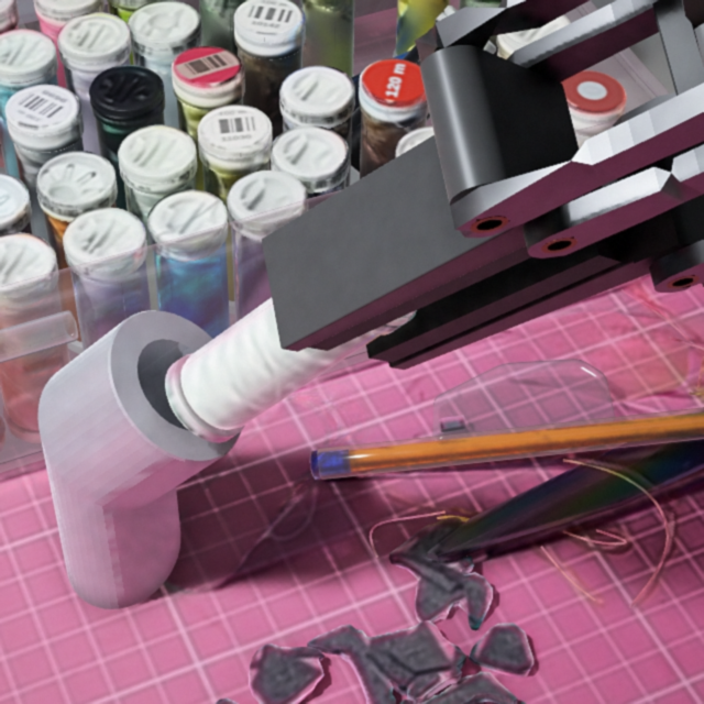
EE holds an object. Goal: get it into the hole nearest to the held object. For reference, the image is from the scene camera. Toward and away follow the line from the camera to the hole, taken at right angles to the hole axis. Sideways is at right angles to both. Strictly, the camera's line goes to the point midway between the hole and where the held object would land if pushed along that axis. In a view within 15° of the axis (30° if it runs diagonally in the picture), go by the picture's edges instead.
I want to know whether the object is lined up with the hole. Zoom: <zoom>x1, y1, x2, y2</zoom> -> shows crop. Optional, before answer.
<zoom>60, 260, 340, 540</zoom>
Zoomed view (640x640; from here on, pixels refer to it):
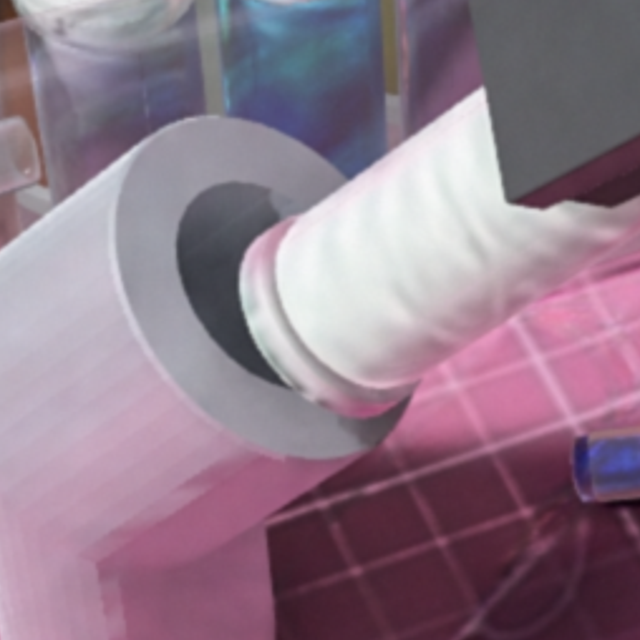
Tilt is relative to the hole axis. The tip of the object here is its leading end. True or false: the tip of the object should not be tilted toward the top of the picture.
False
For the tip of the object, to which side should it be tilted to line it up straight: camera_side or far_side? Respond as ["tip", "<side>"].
["tip", "far_side"]
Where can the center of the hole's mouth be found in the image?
(272,285)
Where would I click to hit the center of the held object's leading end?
(319,326)
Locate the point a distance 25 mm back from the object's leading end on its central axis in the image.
(495,196)
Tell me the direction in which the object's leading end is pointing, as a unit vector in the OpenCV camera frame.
[-0.68, 0.48, 0.55]
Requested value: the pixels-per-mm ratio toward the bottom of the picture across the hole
10.7
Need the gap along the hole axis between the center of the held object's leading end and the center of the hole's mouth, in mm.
3 mm
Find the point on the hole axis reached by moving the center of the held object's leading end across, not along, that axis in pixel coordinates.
(293,270)
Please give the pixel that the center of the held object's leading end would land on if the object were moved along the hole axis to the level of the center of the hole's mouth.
(298,341)
